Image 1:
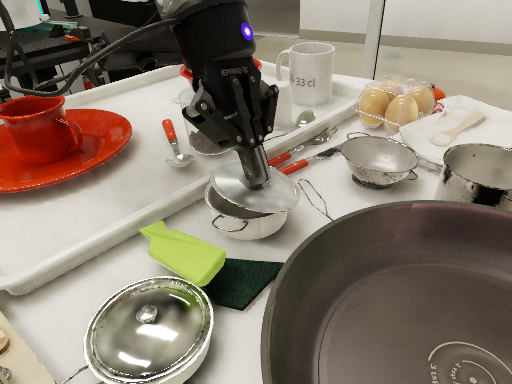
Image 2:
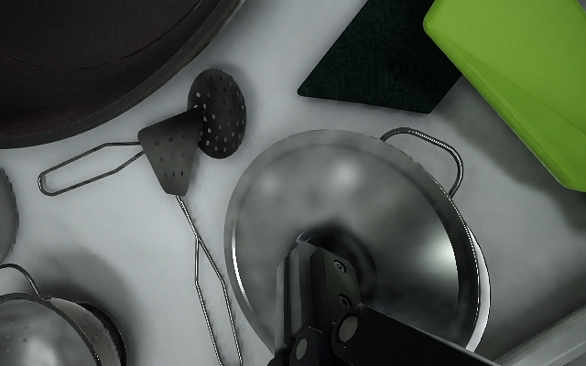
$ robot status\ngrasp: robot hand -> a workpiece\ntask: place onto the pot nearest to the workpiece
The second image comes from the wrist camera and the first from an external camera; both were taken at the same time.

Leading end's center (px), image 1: [255, 185]
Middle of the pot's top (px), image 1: [248, 190]
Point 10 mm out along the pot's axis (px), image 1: [247, 183]
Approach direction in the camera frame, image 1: [0.04, 0.82, 0.58]
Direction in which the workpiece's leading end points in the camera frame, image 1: [-0.24, 0.82, 0.51]
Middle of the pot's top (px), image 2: [357, 290]
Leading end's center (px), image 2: [331, 266]
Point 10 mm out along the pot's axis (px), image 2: [355, 299]
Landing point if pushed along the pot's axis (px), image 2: [338, 252]
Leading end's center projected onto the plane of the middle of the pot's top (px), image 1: [255, 198]

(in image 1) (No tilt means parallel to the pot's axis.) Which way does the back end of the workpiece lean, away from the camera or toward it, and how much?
Away from the camera, 3 degrees.

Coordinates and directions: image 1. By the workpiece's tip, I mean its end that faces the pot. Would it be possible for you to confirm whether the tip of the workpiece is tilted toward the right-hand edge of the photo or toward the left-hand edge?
It is tilted toward the left-hand edge.

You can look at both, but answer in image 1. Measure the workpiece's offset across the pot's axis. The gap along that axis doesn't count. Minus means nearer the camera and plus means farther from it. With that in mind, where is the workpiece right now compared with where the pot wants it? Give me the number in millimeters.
-16 mm

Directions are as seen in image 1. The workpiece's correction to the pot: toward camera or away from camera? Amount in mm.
Away from camera, 16 mm.
